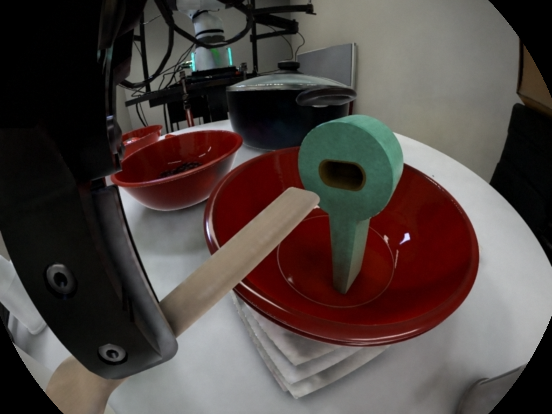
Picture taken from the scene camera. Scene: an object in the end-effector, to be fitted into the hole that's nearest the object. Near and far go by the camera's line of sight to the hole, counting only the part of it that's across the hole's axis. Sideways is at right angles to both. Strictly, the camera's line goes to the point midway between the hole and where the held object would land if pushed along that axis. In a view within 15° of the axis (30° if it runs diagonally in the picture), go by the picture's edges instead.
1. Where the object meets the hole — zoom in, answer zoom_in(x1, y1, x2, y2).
zoom_in(180, 80, 400, 300)
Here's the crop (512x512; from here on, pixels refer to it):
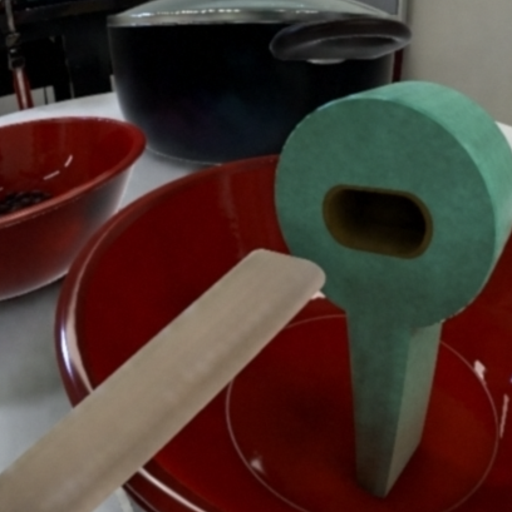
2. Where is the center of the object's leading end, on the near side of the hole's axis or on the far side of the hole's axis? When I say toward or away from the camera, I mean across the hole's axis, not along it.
Far side
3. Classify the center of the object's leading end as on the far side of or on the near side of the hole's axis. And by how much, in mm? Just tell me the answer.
Far side, 1 mm
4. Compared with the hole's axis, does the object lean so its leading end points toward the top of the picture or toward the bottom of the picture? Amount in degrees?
Up, 5°
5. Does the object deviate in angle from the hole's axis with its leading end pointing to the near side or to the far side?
Near side
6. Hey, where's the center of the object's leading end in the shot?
(290, 264)
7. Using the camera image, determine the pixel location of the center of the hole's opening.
(374, 221)
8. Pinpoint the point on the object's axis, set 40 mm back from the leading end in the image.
(63, 470)
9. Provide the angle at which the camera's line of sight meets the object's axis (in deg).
54°
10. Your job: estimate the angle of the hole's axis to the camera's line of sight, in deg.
33°
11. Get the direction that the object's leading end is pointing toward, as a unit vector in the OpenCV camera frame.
[0.67, -0.58, 0.47]
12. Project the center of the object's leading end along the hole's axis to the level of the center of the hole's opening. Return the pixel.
(360, 212)
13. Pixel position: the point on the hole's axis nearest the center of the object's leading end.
(308, 276)
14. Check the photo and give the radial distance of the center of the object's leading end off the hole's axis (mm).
3 mm
